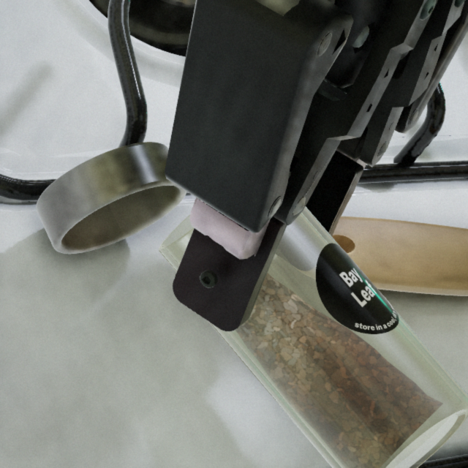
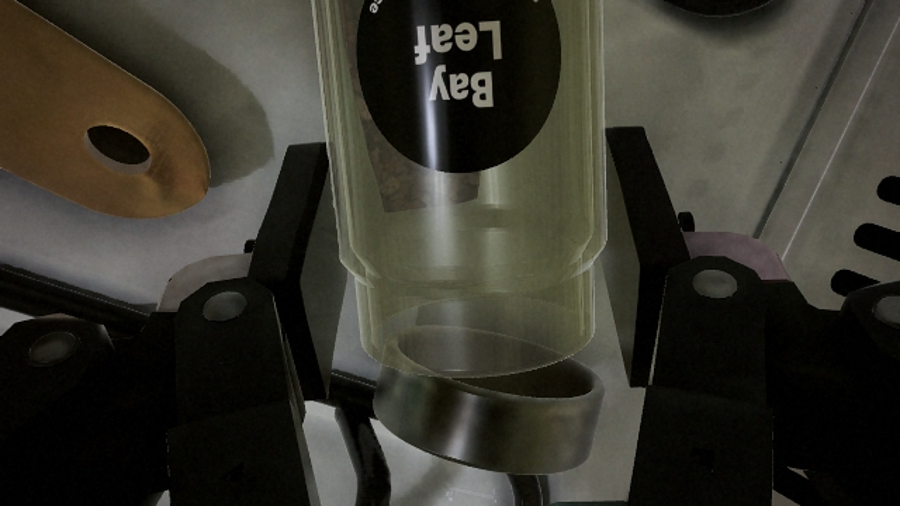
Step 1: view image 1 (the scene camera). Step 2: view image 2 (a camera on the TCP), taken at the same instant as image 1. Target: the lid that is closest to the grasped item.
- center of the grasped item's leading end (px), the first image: (208, 207)
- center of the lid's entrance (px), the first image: (121, 219)
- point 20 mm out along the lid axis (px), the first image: (150, 278)
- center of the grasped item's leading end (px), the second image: (477, 331)
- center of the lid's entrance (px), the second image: (496, 359)
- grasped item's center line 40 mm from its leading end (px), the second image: (461, 84)
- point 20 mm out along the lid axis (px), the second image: (517, 260)
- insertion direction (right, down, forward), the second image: [-0.20, 0.97, 0.17]
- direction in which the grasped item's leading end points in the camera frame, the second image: [0.07, 0.96, 0.27]
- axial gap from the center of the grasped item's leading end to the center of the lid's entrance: 11.3 mm
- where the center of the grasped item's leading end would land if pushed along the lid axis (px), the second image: (463, 396)
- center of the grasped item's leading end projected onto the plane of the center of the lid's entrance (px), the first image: (191, 173)

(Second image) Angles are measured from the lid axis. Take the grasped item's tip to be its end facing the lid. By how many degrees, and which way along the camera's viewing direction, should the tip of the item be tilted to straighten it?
8° toward the camera

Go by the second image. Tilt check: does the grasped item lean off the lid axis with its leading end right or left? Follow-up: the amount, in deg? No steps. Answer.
right, 15°

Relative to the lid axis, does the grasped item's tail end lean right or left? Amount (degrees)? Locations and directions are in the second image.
left, 15°

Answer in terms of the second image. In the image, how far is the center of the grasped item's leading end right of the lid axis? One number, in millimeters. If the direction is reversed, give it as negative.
-4.3

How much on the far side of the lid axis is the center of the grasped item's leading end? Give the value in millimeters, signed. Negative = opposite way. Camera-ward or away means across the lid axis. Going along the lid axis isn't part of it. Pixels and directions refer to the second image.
-26.3
